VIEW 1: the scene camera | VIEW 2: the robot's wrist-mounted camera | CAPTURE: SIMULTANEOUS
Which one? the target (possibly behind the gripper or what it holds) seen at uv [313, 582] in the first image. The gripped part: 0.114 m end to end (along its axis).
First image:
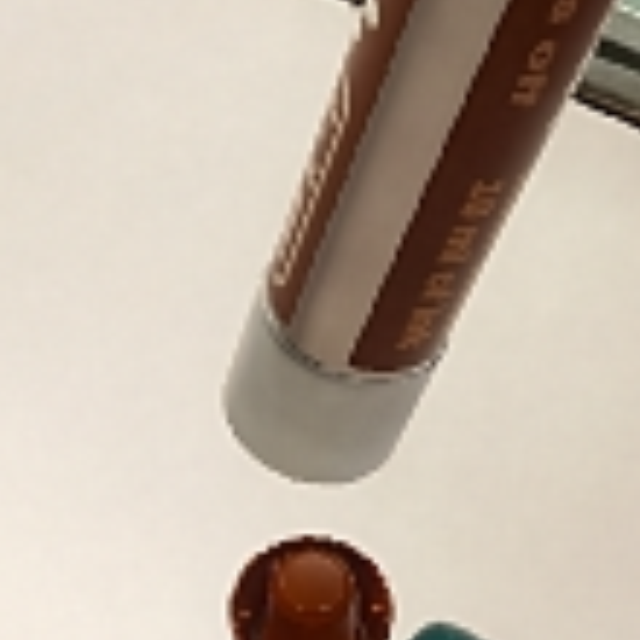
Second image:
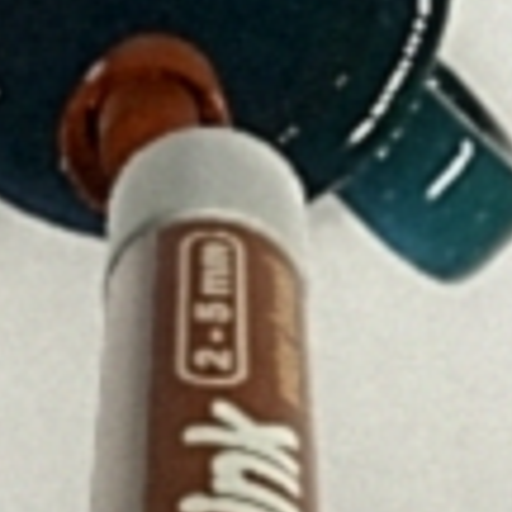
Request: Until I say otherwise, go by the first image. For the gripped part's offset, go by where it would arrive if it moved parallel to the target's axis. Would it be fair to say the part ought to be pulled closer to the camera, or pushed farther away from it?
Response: pulled
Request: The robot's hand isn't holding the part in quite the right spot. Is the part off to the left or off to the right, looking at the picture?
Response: It's off to the left.
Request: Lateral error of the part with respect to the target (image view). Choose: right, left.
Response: Left
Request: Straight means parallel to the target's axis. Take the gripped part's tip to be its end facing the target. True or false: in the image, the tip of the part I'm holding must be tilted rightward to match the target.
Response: True
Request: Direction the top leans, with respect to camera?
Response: Away from the camera.
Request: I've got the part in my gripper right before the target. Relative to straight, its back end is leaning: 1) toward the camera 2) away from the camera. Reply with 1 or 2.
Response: 2
